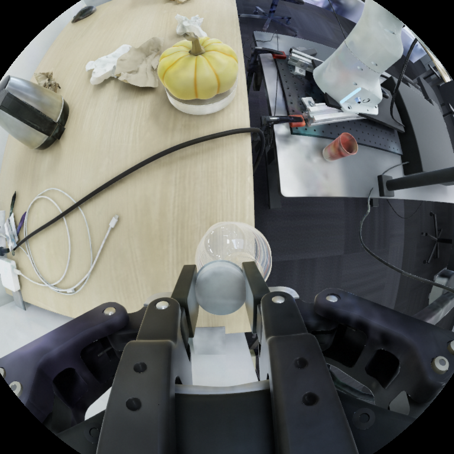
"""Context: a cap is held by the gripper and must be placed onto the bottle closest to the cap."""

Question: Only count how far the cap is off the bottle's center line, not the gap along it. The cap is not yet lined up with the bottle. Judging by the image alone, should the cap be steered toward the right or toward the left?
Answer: Toward the right

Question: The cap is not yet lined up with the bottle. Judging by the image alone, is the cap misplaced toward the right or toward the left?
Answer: Toward the left
